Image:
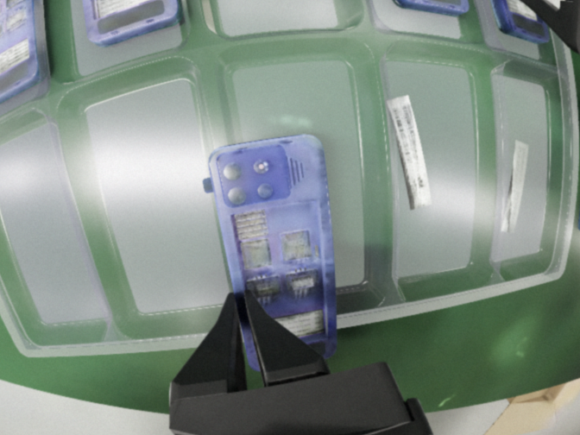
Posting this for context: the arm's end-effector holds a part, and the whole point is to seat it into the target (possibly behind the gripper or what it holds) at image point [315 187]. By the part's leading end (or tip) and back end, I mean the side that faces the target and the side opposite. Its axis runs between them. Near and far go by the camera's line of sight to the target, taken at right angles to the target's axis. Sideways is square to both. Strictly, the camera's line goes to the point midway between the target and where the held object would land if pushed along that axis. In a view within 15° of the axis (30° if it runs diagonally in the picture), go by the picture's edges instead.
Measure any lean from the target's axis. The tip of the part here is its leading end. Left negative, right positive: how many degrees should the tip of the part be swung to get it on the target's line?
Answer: 3°

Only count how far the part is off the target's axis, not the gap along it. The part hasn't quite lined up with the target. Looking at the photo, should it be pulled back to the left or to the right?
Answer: It should be pulled back to the right.

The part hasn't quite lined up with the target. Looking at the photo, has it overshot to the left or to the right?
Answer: It has overshot to the left.

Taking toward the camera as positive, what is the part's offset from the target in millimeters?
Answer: -23.4 mm

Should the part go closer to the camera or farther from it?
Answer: Closer
